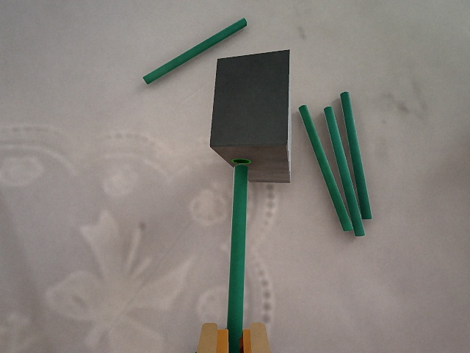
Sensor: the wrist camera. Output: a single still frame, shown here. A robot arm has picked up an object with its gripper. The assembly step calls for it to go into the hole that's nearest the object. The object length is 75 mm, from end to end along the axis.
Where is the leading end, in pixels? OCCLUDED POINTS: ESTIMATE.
(241, 166)
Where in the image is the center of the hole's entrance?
(241, 161)
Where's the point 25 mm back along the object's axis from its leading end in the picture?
(238, 237)
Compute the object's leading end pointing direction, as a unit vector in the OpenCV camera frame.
[0.04, -0.97, 0.23]
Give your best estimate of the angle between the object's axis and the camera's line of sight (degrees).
74
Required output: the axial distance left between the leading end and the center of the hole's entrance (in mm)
1.9
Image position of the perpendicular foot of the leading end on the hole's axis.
(241, 166)
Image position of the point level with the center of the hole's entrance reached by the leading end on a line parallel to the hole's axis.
(241, 161)
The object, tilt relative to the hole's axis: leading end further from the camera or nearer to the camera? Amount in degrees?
3° further
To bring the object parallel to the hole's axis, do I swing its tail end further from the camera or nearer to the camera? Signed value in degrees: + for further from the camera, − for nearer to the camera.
3
